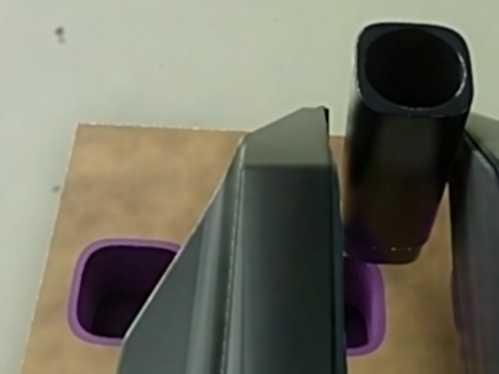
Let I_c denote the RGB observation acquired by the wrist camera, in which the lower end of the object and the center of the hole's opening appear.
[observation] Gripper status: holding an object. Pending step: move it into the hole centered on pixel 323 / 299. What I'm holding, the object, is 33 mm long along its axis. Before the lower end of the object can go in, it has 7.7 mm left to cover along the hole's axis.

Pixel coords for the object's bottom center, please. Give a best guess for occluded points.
(380, 229)
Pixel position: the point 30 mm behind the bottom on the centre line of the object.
(410, 85)
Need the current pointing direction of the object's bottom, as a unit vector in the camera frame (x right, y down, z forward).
[-0.03, 0.56, 0.83]
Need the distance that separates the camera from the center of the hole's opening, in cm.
12.1 cm
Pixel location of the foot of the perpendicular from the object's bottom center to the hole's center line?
(327, 265)
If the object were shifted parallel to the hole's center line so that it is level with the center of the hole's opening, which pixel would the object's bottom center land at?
(374, 264)
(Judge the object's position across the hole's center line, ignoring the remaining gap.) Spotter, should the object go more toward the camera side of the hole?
Yes
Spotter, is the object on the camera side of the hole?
No
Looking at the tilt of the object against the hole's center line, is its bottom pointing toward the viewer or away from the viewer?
Away
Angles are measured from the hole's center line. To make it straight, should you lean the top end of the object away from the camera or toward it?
away
